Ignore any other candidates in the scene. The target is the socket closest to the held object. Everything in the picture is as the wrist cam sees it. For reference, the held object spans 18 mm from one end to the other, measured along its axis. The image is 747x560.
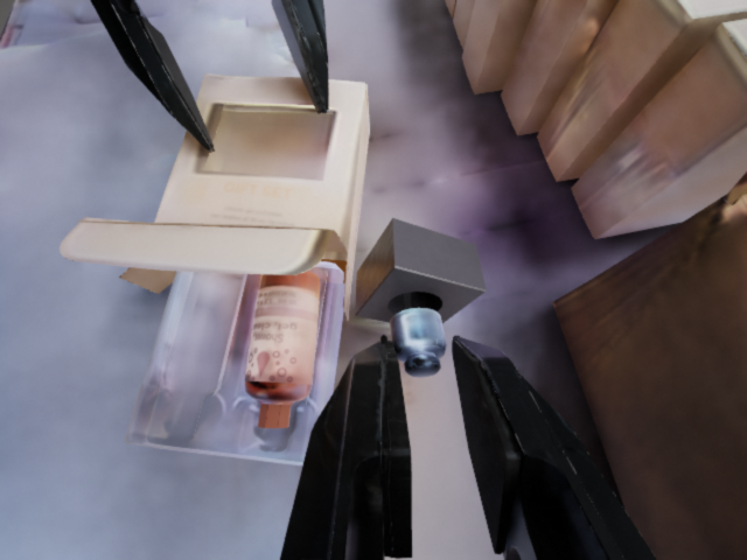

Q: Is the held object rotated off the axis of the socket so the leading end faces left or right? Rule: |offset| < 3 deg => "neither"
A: Left
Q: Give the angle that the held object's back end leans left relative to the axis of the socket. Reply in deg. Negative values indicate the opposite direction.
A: -4.0
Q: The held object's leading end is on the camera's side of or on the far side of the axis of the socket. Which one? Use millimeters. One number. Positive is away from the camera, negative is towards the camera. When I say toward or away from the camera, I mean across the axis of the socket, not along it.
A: -0.9
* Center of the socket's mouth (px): (415, 305)
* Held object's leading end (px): (415, 320)
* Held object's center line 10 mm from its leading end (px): (419, 347)
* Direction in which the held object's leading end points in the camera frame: [-0.06, -0.79, 0.61]
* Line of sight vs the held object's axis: 60.5 deg
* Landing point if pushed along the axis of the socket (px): (413, 304)
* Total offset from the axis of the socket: 1.0 mm
